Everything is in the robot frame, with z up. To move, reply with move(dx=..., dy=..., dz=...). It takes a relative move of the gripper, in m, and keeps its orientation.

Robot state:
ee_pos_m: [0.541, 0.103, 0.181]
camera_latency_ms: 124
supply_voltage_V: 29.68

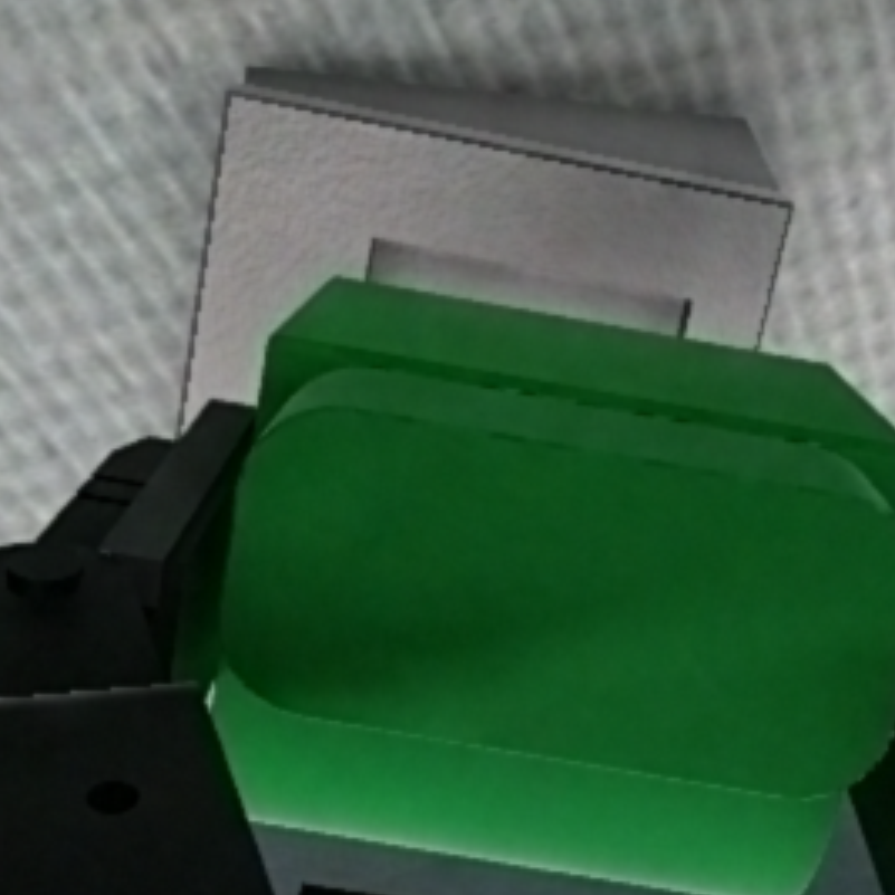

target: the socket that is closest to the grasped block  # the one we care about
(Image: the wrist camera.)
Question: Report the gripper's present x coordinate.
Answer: 0.541
